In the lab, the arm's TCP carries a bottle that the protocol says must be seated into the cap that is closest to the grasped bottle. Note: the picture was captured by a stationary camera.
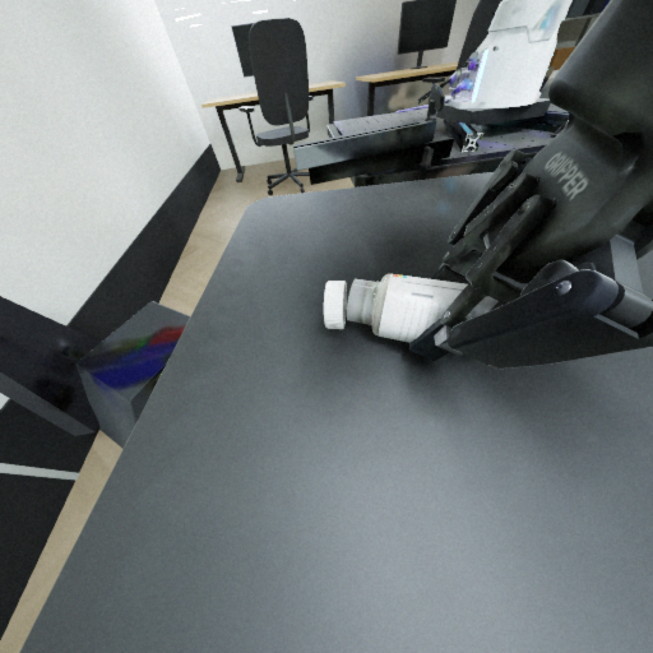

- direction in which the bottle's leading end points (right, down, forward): [-0.95, -0.20, 0.25]
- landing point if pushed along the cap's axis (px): [345, 299]
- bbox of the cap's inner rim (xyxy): [342, 284, 346, 326]
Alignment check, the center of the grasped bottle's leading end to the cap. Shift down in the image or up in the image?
down
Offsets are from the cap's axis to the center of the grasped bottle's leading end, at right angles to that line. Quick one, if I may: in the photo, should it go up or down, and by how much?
Down, 5 mm
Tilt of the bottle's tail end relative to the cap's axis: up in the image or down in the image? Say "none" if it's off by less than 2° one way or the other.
down
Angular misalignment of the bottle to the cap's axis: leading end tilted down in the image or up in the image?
up
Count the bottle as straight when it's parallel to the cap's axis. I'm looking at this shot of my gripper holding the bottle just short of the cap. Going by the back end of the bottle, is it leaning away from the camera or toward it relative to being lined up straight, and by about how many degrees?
Toward the camera, 6.6°
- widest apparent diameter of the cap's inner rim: 42 px
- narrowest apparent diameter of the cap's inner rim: 3 px
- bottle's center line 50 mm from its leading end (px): [414, 310]
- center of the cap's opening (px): [344, 305]
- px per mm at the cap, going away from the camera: 0.1
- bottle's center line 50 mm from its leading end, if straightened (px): [414, 301]
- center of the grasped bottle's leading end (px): [351, 299]
